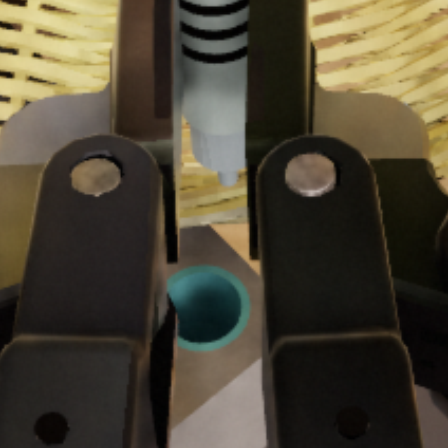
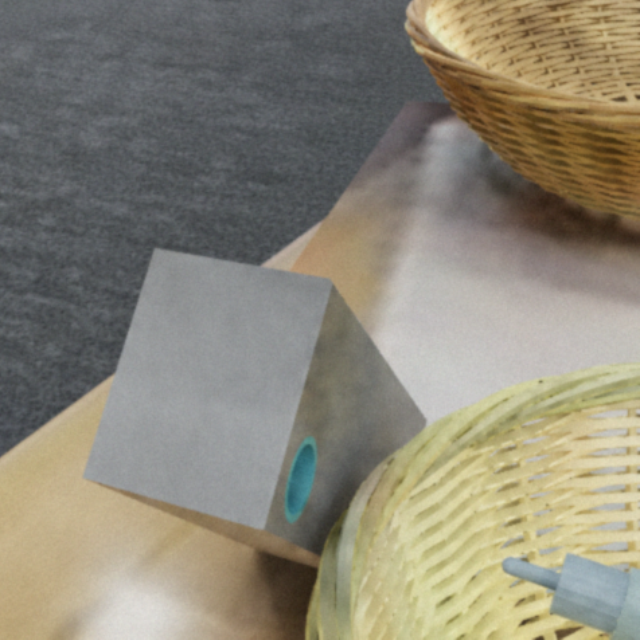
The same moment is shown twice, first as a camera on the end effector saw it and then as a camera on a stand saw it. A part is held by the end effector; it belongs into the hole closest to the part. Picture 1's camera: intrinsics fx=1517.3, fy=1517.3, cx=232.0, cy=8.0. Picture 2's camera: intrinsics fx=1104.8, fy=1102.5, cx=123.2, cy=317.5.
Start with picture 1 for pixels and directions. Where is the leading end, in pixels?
(228,183)

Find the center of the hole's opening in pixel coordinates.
(202,307)

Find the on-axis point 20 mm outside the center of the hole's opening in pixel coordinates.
(195,241)

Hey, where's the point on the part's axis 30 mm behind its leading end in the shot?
(217,30)

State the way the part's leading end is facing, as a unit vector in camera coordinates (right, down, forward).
[0.04, 0.71, 0.70]

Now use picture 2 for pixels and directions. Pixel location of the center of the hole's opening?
(301,479)

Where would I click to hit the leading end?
(502,562)

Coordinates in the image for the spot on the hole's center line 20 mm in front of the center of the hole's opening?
(420,511)

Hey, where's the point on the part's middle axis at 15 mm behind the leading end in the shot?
(607,599)

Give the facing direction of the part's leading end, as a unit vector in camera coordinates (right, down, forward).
[-0.88, -0.27, 0.38]

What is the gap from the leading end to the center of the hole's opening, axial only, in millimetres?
33.8 mm

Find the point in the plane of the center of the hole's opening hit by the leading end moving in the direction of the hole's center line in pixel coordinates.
(289,504)

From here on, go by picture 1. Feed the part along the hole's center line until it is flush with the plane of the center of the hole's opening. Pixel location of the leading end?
(236,300)

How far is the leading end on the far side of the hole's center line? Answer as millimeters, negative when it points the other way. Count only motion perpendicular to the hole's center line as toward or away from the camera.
+0.6

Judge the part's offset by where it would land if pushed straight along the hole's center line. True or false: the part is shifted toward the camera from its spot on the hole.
False

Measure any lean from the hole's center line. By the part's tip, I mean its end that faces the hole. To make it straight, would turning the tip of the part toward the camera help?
No

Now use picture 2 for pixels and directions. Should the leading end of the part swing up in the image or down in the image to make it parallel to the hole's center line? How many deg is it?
Down, 4°

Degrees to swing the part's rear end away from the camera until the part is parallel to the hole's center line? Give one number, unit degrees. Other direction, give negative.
-5

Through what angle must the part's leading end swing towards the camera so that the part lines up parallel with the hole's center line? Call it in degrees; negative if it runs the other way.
-5
